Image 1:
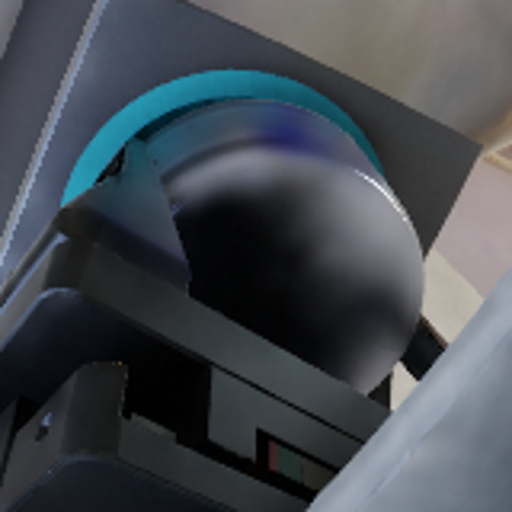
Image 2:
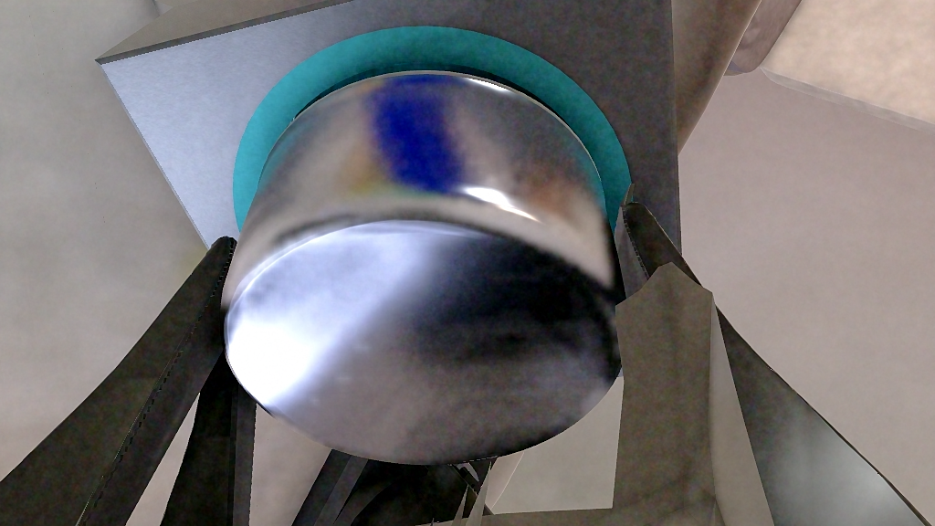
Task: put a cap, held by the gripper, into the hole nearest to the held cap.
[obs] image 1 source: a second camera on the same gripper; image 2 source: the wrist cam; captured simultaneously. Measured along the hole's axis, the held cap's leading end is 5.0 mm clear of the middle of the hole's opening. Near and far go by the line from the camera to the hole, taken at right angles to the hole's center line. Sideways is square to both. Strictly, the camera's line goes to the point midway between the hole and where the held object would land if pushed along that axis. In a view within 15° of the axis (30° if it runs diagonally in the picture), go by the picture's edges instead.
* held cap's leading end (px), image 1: (245, 237)
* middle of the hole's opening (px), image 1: (230, 241)
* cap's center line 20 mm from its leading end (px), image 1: (260, 275)
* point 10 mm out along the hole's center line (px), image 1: (237, 255)
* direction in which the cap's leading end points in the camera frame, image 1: [-0.07, -0.48, 0.87]
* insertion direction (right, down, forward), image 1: [-0.10, -0.39, 0.92]
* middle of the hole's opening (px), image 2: (432, 228)
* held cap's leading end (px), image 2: (433, 226)
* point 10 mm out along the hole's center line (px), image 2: (429, 255)
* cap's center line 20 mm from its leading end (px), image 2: (429, 294)
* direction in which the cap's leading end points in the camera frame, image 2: [-0.01, -0.68, 0.74]
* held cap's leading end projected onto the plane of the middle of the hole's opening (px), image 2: (434, 213)
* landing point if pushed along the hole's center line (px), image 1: (241, 230)

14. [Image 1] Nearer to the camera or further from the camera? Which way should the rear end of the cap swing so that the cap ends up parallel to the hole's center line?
nearer

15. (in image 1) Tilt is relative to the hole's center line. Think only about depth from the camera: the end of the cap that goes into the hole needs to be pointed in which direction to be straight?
Away from the camera

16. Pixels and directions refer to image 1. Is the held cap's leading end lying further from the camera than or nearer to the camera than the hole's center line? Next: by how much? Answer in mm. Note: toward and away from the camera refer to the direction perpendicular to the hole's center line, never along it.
1.1 mm nearer

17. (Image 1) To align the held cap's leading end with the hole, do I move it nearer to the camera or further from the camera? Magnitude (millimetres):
1.1 mm further

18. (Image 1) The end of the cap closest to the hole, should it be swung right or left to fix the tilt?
It should be swung left.
